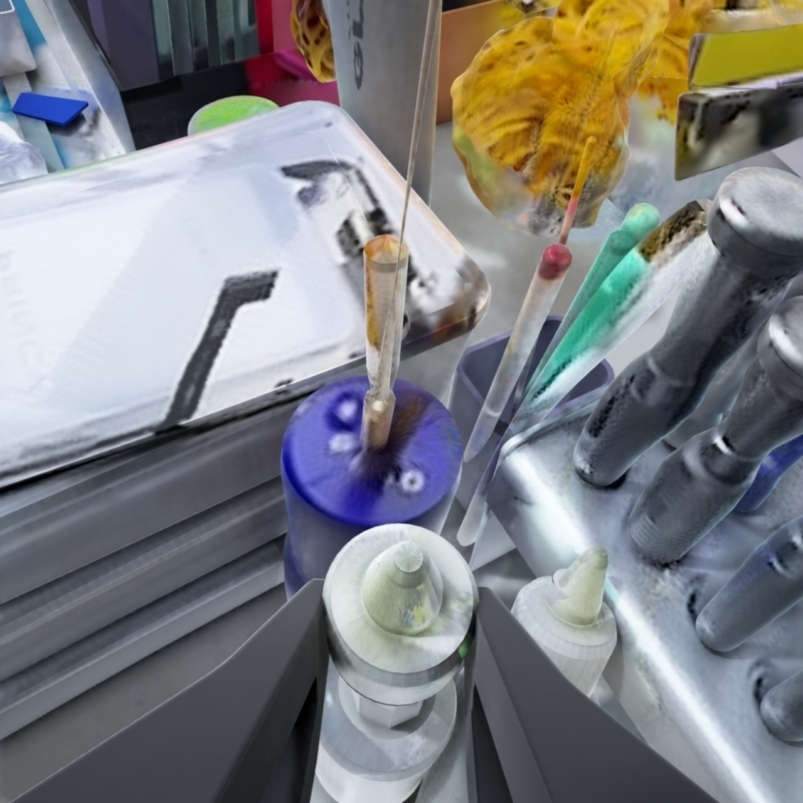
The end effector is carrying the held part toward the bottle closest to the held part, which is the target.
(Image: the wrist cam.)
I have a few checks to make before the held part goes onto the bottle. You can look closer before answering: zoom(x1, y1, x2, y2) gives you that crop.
zoom(170, 393, 580, 803)
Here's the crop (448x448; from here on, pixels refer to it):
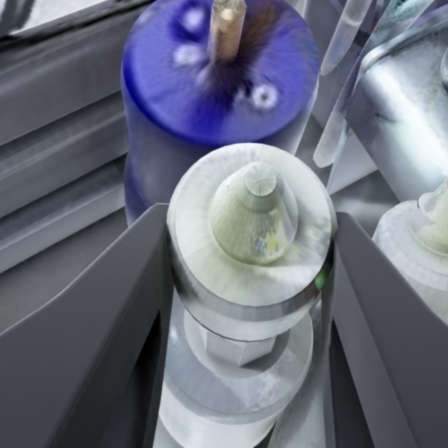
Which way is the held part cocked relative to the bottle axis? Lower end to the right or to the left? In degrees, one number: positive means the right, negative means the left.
1
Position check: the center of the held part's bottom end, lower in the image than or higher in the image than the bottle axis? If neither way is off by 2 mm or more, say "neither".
Lower
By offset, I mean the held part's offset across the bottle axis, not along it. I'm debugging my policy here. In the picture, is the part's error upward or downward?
Downward
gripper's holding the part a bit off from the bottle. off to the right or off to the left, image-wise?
to the left
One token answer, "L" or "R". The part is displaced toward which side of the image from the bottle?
L
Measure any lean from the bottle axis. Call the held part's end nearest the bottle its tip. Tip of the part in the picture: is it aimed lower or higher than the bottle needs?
higher
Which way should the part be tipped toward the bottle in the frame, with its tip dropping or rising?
dropping
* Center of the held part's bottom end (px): (245, 262)
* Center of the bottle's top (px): (242, 295)
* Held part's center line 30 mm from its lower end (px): (251, 200)
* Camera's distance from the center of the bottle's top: 15.7 cm
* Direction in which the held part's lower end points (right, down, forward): [-0.03, 0.51, 0.86]
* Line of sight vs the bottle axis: 15 degrees
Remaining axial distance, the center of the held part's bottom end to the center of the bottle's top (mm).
Hard to tell when looking along the axis: probably 29 to 46 mm. A look from the side would settle it.
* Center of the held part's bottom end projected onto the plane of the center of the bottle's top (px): (236, 315)
